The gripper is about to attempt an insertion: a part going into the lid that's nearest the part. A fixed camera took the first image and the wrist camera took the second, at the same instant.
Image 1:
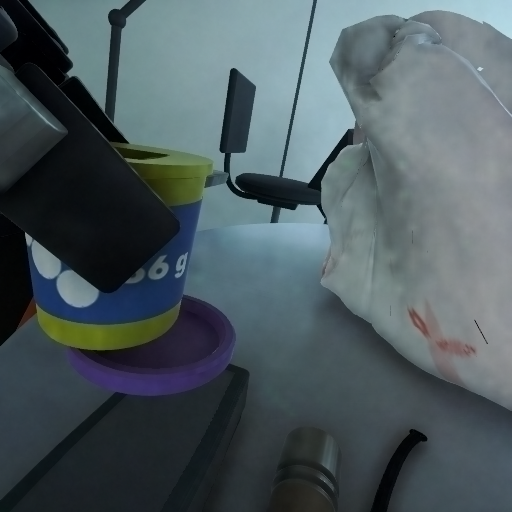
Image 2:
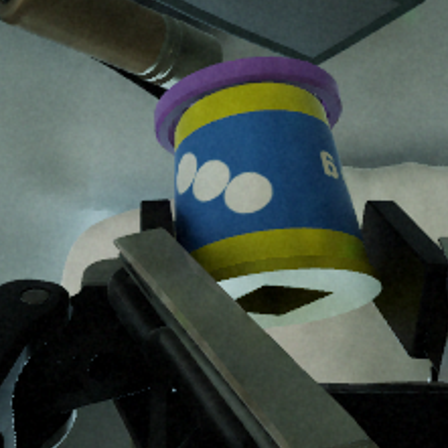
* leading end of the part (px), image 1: (113, 313)
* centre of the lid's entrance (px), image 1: (156, 324)
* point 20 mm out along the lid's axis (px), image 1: (161, 267)
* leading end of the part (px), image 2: (248, 123)
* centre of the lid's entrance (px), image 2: (247, 127)
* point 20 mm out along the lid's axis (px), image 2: (255, 194)
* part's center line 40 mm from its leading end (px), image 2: (269, 272)
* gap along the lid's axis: 6 mm
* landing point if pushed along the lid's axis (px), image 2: (246, 103)
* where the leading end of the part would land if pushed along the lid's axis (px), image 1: (112, 330)
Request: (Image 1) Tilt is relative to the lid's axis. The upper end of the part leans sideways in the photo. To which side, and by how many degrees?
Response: Left, 2°
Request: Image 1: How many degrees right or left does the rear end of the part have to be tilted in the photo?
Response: 2° right.
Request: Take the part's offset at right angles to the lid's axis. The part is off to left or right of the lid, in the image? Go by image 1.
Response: Left
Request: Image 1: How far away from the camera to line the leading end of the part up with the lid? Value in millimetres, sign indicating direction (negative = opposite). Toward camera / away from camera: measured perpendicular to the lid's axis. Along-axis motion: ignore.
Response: 3
